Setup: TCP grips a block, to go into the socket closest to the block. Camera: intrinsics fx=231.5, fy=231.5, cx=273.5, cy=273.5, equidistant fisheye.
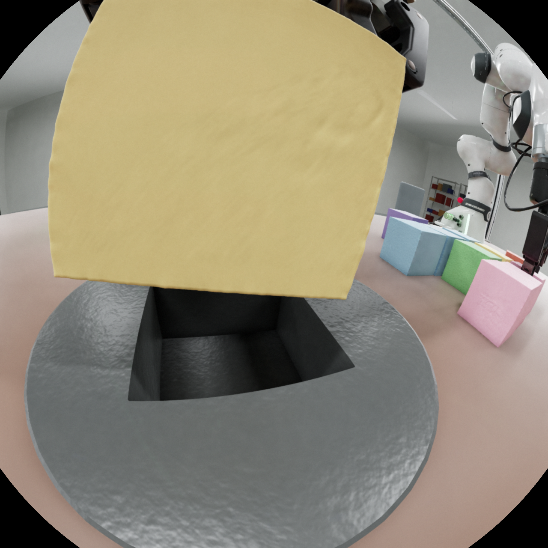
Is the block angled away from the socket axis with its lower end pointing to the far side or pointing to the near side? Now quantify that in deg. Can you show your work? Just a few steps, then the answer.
If it were straight, the block would be seen about 70° from end-on
It's seen about 73° from end-on
Its tail end leans 73 - 70 = 3° to the far side, so its lower end points to the near side
=> near side, 3°
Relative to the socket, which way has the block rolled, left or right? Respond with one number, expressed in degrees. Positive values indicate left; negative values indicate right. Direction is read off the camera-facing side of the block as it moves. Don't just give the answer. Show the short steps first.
Across its lower end, its midline runs from [104, 234] to [297, 255]
Matched to the socket, that would run from [103, 234] to [297, 254]
So it's rolled about 1° left
=> 1
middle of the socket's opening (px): [231, 317]
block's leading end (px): [203, 243]
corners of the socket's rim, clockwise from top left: [152, 278], [285, 274], [357, 367], [127, 400]
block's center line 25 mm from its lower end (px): [218, 158]
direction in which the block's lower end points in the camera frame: [-0.22, 0.91, 0.36]
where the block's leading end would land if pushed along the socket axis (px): [204, 316]
